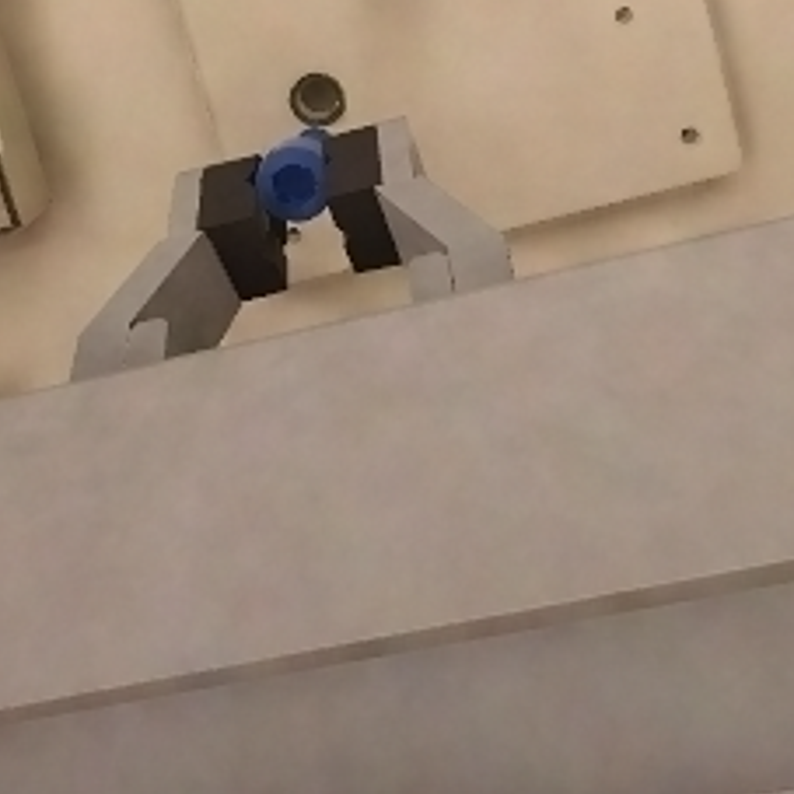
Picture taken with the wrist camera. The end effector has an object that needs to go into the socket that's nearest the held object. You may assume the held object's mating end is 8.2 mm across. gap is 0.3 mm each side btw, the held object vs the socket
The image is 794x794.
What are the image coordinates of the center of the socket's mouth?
(317, 100)

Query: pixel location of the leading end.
(315, 147)

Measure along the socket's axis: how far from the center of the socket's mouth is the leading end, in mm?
Can't tell exactly from nearly end-on: probably 13 to 36 mm. A side view would help.

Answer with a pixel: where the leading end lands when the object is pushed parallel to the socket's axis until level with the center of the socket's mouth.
(322, 113)

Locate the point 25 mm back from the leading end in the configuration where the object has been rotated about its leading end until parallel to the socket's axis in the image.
(307, 183)

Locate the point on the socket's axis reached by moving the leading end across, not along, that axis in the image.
(309, 131)

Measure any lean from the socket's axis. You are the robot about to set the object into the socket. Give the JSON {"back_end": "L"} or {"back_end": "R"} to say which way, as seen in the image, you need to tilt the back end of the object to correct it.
{"back_end": "R"}

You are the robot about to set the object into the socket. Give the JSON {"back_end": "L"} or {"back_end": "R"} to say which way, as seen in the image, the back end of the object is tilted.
{"back_end": "L"}

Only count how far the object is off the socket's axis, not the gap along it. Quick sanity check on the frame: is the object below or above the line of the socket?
Below

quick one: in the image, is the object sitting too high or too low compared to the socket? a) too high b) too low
b
